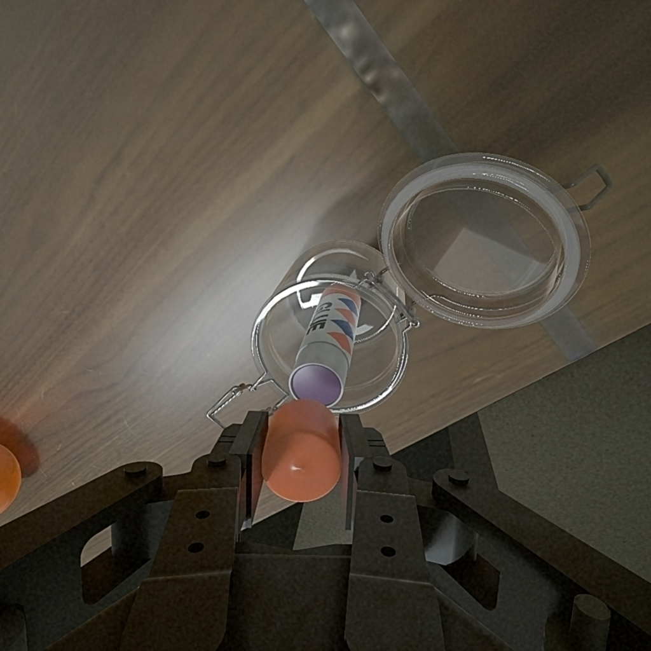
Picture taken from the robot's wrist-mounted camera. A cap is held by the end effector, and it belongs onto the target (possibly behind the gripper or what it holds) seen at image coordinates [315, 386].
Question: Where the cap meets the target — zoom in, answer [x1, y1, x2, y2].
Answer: [190, 320, 390, 520]
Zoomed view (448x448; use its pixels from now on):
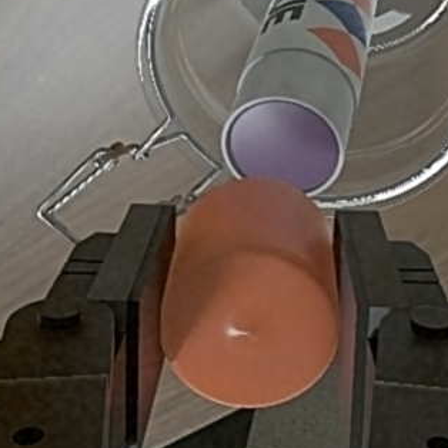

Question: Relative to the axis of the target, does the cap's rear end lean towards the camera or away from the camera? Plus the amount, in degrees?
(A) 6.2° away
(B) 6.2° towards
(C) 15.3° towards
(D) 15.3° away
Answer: C

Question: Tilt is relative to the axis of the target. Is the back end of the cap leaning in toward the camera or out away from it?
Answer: toward

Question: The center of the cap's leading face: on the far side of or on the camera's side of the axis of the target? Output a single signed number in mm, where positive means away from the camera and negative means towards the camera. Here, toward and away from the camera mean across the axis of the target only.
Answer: -0.3
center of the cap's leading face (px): (254, 250)
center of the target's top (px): (281, 149)
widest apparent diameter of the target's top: 125 px
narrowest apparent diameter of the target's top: 101 px
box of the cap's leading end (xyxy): [175, 176, 333, 321]
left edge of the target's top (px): (221, 131)
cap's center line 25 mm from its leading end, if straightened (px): (221, 363)
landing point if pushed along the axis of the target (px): (284, 149)
